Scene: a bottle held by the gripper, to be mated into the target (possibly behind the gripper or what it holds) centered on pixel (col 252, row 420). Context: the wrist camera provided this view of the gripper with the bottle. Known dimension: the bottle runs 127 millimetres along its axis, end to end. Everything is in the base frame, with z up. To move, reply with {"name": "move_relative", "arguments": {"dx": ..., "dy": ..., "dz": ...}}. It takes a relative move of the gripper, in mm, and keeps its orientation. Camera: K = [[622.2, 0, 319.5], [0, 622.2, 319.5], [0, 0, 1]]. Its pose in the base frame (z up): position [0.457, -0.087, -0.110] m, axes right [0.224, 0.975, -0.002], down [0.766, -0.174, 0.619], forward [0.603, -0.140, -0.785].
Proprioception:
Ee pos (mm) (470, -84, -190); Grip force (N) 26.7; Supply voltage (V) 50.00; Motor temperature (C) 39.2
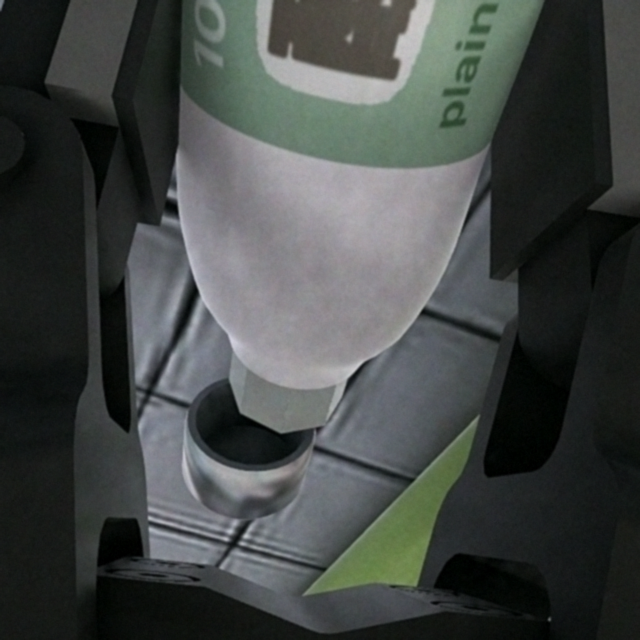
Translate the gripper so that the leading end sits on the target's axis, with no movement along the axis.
{"name": "move_relative", "arguments": {"dx": -2, "dy": -5, "dz": -3}}
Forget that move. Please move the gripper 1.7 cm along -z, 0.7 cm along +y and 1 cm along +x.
{"name": "move_relative", "arguments": {"dx": 10, "dy": 7, "dz": -17}}
